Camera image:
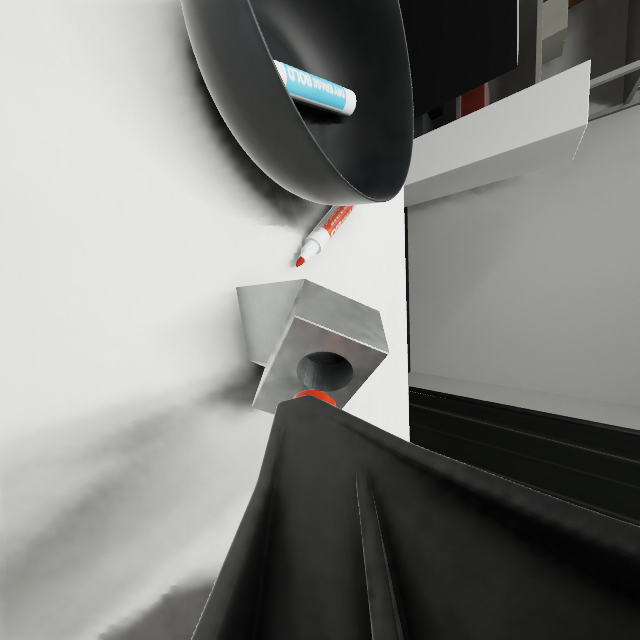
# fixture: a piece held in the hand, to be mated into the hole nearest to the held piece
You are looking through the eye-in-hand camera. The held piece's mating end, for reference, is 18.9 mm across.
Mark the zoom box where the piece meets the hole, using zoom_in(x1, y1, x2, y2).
zoom_in(270, 320, 380, 430)
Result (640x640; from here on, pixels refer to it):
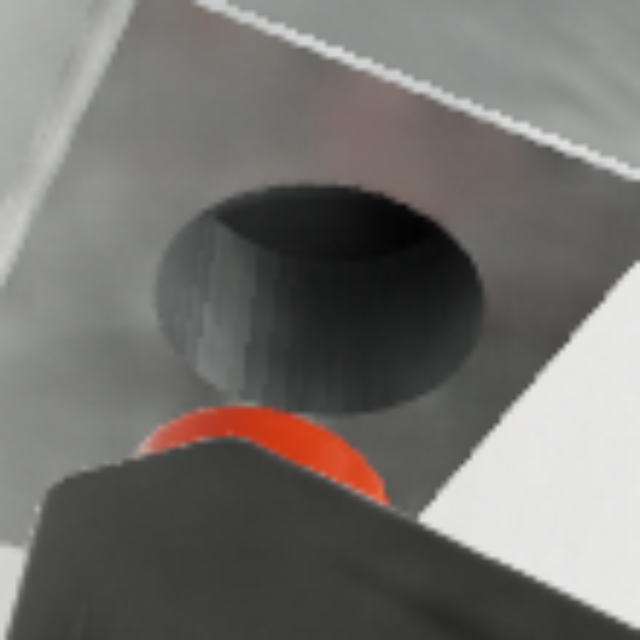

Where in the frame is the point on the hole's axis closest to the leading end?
[303, 513]

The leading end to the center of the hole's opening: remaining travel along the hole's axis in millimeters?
18 mm

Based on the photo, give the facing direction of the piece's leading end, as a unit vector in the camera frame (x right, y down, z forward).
[0.17, -0.51, 0.84]

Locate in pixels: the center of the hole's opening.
[318, 307]

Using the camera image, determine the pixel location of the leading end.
[260, 497]

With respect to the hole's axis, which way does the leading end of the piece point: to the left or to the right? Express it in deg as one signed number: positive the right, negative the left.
6

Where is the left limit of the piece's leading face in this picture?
[131, 474]

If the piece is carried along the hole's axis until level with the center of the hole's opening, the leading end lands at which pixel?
[280, 292]

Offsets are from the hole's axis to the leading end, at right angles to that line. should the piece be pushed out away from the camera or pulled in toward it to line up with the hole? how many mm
pushed out away from the camera, 1 mm

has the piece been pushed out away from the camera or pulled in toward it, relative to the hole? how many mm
pulled in toward the camera, 1 mm

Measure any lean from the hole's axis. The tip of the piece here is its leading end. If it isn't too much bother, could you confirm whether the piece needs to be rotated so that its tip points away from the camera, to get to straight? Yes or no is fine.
No

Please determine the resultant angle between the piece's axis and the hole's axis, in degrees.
7°
